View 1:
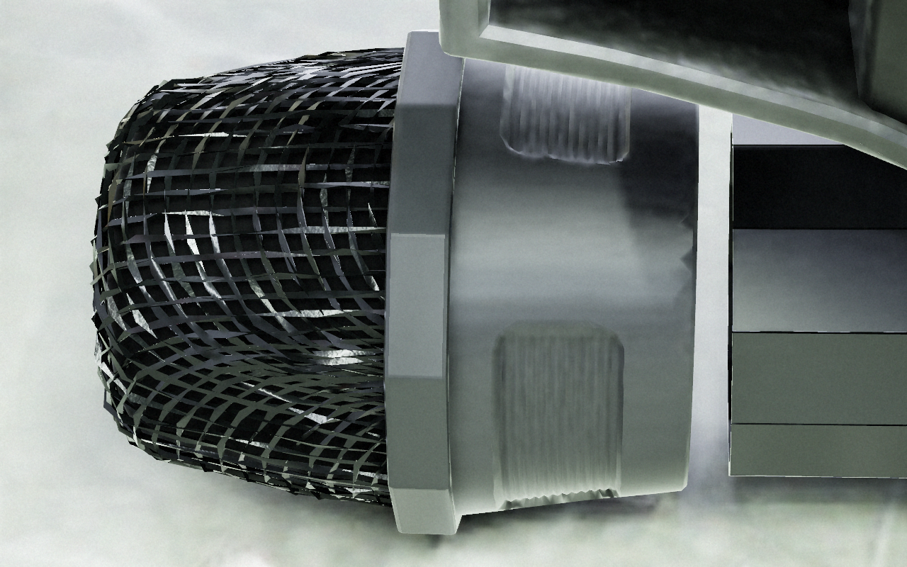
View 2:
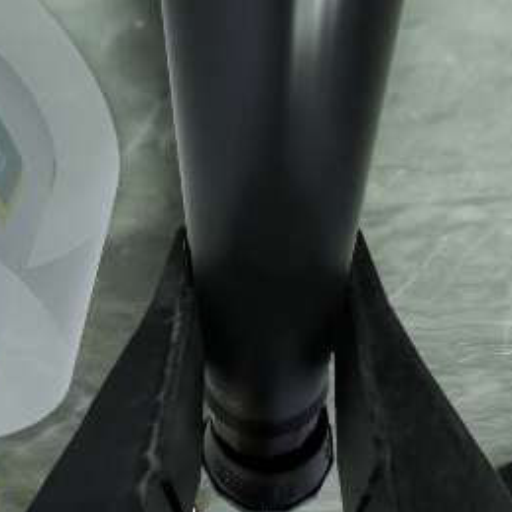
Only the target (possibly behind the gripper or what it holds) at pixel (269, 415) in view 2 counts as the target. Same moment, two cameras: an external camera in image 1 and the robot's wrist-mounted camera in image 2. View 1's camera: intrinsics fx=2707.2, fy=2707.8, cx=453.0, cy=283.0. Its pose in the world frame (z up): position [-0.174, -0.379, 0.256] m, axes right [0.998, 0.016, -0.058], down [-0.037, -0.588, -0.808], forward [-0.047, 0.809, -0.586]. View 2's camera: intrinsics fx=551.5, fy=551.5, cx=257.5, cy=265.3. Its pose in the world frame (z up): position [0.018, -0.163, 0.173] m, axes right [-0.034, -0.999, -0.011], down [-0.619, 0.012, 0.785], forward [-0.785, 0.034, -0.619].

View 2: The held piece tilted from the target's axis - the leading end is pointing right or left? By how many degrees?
0 deg
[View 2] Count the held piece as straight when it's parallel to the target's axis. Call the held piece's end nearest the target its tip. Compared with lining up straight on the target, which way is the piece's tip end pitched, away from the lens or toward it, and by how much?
Away from the lens, 2°
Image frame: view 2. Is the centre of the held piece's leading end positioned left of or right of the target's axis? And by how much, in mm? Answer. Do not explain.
Left, 2.2 mm
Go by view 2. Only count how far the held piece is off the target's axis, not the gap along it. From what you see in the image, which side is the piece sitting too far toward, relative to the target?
The left
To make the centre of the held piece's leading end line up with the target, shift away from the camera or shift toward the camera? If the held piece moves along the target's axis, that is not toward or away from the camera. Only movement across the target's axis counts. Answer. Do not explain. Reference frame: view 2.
Toward
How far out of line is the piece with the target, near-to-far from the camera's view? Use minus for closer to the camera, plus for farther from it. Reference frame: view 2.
+2.3 mm
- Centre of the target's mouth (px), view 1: (686, 285)
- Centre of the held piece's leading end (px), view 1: (727, 293)
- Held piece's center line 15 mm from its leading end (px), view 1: (877, 292)
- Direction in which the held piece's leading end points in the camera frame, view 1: [-1.00, 0.01, 0.08]
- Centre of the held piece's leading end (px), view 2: (263, 403)
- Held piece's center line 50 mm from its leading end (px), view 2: (267, 324)
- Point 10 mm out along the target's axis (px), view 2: (270, 402)
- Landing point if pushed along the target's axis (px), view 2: (263, 409)
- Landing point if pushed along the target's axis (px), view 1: (686, 292)
